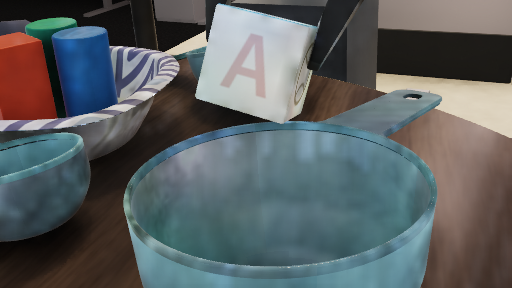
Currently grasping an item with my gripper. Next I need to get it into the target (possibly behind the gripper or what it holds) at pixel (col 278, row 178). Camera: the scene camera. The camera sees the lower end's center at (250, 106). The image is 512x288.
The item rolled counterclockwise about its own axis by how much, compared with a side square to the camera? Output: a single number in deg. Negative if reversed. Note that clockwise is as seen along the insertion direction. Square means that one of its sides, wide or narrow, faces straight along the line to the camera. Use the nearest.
-13
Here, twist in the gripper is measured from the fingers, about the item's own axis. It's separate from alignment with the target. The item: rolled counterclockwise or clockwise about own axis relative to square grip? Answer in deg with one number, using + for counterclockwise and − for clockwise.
-12
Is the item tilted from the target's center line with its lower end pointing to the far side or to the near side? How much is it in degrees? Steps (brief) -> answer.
If it were straight, the item would be seen about 69° from end-on
It's seen about 81° from end-on
Its upper end leans 81 - 69 = 12° to the far side, so its lower end points to the near side
Final answer: 12° to the near side
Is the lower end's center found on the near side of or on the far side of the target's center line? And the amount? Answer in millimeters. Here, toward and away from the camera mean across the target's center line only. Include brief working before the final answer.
Lower end at (250, 106), target at (278, 178)
Gap along the axis ≈ 12.3 mm
Pushed straight in, it lands at (252, 140)
Its miss has a component of 39.1 px to the far side
Scale that way ≈ 1.38 px/mm
Offset = 39.1 / 1.38 = 28.3 mm
Final answer: 28.3 mm to the far side
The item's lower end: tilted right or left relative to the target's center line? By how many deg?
17° left
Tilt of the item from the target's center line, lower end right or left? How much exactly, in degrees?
17° left
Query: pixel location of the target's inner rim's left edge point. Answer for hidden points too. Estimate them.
(131, 186)
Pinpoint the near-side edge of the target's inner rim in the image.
(286, 266)
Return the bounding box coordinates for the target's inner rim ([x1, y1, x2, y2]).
[129, 122, 430, 265]
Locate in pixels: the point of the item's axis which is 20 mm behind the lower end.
(265, 47)
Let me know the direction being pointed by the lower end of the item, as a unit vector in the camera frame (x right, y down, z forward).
[-0.24, 0.94, 0.22]
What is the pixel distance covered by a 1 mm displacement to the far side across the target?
1.6
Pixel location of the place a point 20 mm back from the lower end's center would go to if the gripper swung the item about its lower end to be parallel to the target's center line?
(246, 47)
